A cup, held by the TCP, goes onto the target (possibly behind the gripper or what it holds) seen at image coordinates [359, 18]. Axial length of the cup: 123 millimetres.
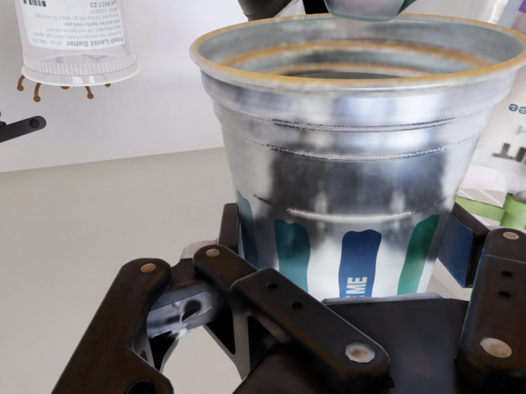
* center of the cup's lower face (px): (349, 34)
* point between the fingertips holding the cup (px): (328, 210)
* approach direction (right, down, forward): [0.07, -0.83, -0.56]
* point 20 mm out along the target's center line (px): (346, 89)
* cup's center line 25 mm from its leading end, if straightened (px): (335, 113)
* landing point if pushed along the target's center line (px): (352, 14)

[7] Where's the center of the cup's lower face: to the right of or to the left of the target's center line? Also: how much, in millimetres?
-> 2 mm left

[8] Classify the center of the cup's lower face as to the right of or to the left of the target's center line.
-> left

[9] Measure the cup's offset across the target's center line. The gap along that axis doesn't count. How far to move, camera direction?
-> 6 mm toward the camera.

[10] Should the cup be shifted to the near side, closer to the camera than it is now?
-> Yes

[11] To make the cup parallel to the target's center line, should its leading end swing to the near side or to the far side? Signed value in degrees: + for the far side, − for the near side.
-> 0
